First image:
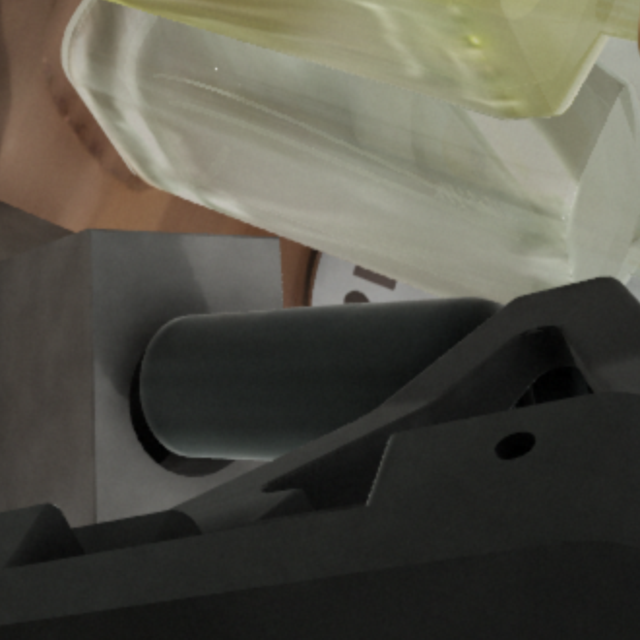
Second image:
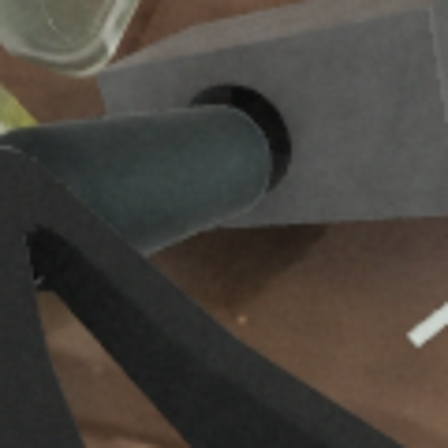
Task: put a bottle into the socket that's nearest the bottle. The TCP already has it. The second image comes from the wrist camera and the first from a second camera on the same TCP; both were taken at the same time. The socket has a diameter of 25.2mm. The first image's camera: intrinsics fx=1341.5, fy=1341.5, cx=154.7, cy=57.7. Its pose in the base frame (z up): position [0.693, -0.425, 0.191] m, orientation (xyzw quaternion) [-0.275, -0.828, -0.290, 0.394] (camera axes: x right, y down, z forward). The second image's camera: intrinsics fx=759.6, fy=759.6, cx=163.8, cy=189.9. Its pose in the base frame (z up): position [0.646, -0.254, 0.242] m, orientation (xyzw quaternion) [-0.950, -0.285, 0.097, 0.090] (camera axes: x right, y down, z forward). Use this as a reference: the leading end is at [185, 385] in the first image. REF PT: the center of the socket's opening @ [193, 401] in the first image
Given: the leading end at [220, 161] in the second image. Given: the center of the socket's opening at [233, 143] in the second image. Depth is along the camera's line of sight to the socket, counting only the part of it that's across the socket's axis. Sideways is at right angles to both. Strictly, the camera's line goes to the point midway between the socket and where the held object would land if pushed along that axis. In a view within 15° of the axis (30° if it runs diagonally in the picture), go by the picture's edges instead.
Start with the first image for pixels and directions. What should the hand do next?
Swing the bottle's tail end 3 degrees up in the image and 14 degrees toward the camera, pivoting on its leading end. Shift the bottle 2.9 mm down in the image and 2.6 mm away from the camera. Then guide it straight in.
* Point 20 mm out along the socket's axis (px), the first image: [252, 396]
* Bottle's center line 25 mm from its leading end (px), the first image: [291, 384]
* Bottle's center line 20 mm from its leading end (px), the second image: [175, 173]
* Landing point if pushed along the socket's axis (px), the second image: [225, 157]
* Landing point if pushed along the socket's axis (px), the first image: [178, 386]
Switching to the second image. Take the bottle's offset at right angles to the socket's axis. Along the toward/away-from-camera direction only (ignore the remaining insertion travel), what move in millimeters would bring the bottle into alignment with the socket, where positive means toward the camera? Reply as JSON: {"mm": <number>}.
{"mm": 3.7}
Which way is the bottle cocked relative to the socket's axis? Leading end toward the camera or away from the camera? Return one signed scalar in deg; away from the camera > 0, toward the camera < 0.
9
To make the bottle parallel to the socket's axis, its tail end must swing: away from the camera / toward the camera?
Away
